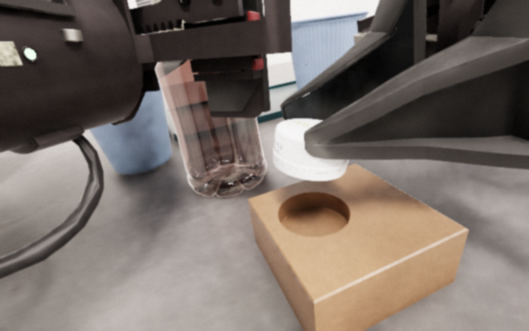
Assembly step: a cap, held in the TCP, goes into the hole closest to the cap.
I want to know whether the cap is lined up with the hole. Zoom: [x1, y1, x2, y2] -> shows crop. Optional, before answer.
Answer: [230, 100, 410, 280]
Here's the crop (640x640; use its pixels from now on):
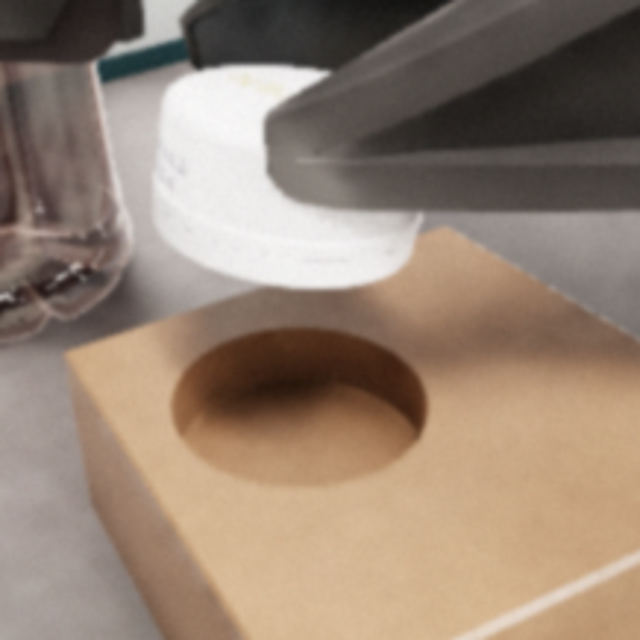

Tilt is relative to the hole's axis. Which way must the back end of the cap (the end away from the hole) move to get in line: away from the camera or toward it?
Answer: Toward it

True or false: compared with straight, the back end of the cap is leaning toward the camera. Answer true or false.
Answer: false

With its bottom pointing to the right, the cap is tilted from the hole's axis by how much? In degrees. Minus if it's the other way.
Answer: -11

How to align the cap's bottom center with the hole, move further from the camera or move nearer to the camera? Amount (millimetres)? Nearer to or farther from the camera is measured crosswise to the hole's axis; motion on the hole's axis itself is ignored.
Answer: Further, 1 mm

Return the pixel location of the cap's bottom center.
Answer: (280, 226)

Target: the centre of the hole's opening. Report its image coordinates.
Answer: (296, 398)

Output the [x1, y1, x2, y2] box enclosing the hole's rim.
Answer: [171, 327, 427, 487]

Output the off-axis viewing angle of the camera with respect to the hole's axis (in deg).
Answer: 52 deg

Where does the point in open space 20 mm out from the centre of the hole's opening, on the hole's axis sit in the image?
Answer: (289, 264)

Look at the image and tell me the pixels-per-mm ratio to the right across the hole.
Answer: 7.8

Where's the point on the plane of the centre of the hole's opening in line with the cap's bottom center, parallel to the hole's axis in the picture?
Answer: (290, 402)
